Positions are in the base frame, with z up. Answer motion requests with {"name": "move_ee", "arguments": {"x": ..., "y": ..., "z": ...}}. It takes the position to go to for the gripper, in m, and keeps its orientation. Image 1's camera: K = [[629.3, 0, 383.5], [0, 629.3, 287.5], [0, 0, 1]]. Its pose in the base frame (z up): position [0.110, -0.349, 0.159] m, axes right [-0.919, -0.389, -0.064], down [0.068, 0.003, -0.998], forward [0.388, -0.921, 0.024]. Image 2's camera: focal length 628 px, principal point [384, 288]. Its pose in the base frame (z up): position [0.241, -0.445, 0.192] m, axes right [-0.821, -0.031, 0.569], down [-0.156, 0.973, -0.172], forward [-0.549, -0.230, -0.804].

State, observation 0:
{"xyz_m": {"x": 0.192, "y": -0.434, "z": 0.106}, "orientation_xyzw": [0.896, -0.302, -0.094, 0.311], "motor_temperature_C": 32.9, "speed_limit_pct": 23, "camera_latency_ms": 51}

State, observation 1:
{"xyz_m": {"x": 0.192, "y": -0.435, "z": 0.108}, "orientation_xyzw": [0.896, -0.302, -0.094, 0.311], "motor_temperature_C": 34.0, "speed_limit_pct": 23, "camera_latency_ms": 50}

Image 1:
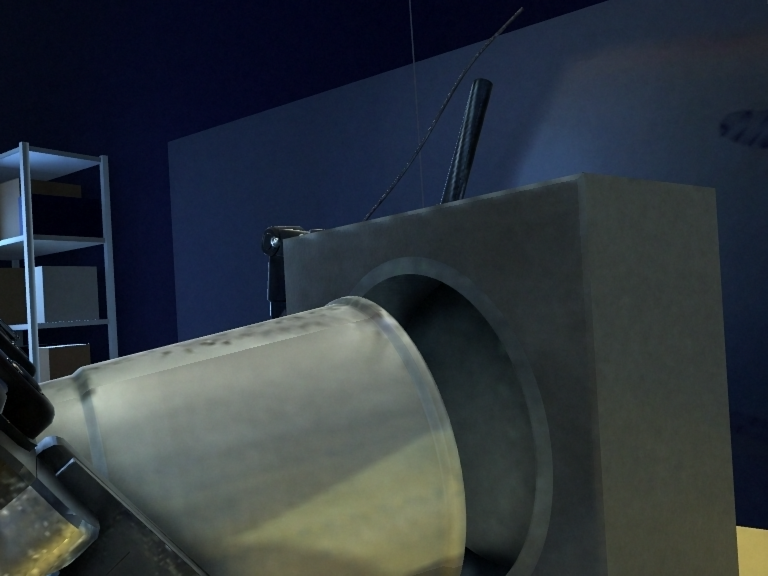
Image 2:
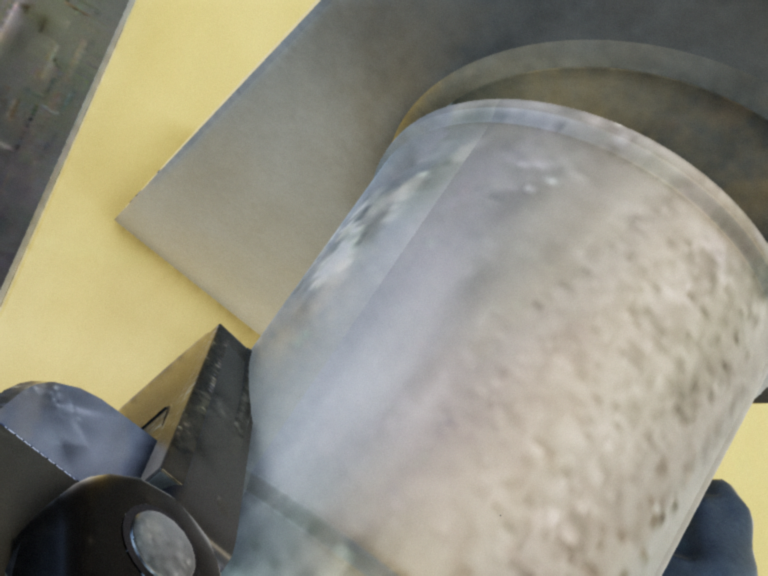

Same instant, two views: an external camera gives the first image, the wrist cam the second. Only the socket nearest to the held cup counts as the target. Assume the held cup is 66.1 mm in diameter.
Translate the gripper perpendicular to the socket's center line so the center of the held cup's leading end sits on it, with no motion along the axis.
{"name": "move_ee", "arguments": {"x": 0.189, "y": -0.433, "z": 0.111}}

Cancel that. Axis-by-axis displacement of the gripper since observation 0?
{"x": 0.000, "y": -0.001, "z": 0.002}

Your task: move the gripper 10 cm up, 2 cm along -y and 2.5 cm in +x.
{"name": "move_ee", "arguments": {"x": 0.217, "y": -0.455, "z": 0.208}}
